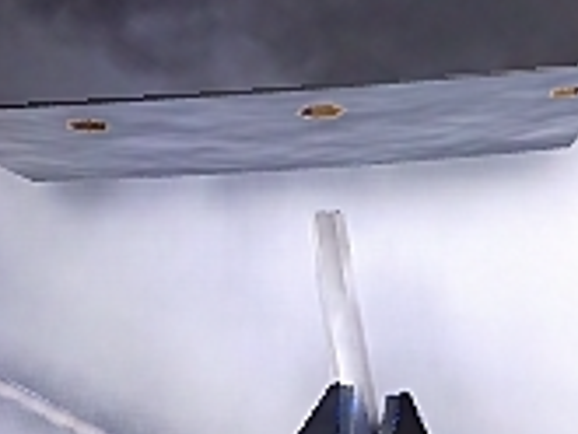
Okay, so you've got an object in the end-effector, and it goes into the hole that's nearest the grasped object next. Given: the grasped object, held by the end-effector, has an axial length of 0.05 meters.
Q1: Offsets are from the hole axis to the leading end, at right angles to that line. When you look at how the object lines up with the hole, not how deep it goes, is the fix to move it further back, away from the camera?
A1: No
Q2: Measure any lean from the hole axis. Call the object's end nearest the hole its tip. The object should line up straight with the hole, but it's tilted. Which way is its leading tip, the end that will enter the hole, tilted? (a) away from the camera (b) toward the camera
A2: a
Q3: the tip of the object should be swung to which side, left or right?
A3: right
